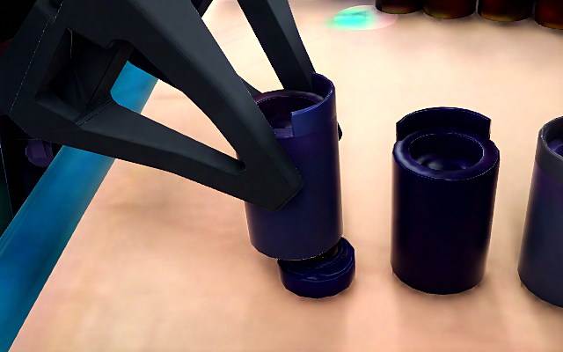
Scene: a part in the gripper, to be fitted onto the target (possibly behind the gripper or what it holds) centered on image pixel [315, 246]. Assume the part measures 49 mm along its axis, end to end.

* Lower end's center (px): (296, 231)
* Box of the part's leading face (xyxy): [249, 203, 343, 261]
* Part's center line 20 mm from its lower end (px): (290, 178)
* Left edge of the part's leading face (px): (248, 235)
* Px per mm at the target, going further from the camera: 2.0
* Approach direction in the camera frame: [0.08, 0.83, 0.56]
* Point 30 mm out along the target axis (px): (310, 167)
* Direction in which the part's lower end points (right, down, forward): [0.10, 0.84, 0.53]
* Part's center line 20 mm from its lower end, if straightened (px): (291, 179)
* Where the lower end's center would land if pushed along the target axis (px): (296, 239)

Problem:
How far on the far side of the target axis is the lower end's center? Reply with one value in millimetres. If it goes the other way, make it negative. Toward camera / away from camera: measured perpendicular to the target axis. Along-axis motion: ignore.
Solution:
4.1

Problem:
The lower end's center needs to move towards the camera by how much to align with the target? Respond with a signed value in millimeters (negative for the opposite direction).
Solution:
4.1

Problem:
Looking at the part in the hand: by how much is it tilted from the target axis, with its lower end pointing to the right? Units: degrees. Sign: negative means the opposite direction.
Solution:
1
